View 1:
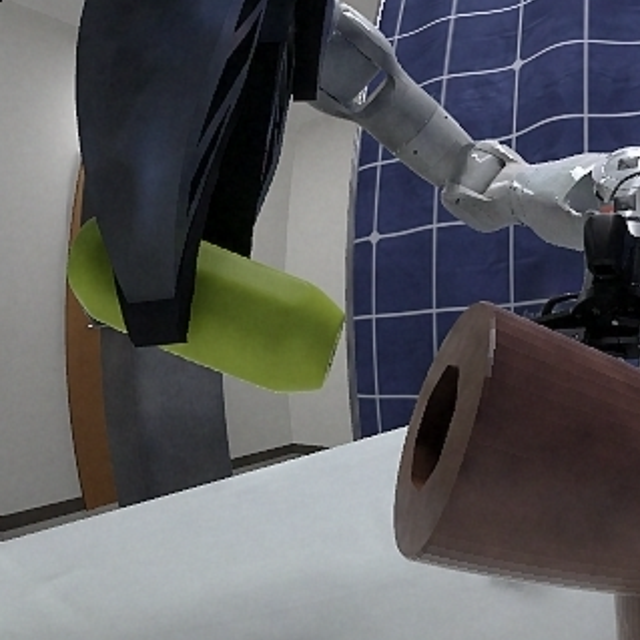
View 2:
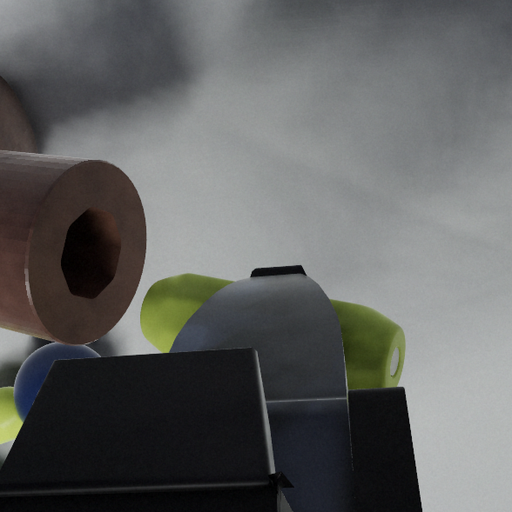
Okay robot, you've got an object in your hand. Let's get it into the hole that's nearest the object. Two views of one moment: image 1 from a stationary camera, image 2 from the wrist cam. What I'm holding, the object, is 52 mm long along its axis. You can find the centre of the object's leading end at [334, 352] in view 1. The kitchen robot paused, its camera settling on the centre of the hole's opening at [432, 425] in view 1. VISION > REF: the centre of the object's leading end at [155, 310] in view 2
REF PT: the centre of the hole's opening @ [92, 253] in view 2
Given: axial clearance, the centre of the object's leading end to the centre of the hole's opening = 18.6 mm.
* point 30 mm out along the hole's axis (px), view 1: [254, 357]
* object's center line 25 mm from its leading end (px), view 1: [203, 303]
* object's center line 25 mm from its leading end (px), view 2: [261, 333]
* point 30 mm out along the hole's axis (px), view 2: [204, 273]
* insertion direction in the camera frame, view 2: [-0.81, -0.11, 0.58]
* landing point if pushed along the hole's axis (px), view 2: [89, 296]
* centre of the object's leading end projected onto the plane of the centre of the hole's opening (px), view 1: [433, 390]
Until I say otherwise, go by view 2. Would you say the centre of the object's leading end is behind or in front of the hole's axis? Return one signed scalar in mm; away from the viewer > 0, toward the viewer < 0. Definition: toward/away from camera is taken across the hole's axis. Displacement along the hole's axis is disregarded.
1.9
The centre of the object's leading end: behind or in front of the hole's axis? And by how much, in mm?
1.9 mm behind
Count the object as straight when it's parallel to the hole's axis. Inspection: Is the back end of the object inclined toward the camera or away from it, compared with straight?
The back end is inclined 4° away from the camera.
